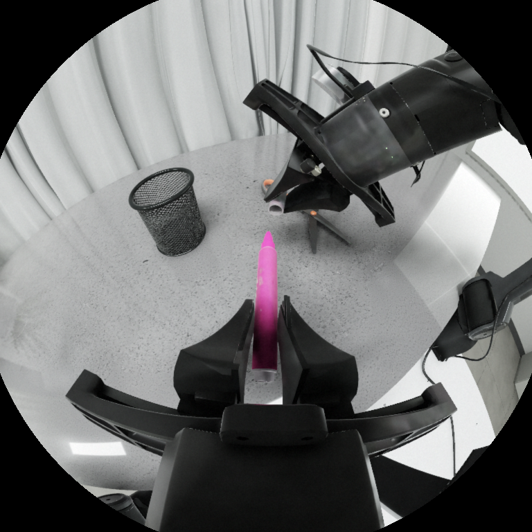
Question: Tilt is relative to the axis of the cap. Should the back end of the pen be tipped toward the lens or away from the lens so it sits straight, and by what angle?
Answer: Away from the lens, 8°

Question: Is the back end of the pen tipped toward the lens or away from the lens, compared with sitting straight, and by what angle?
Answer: Toward the lens, 8°

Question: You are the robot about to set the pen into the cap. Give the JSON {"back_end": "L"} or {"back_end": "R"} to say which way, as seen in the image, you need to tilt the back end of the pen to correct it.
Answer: {"back_end": "L"}

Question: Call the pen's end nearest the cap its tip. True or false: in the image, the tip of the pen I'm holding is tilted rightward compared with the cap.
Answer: False

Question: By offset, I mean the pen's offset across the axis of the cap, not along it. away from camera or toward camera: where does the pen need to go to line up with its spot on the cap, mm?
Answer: toward camera, 4.5 mm

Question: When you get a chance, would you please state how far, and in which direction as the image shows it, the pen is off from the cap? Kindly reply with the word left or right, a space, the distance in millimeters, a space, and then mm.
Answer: left 2.1 mm
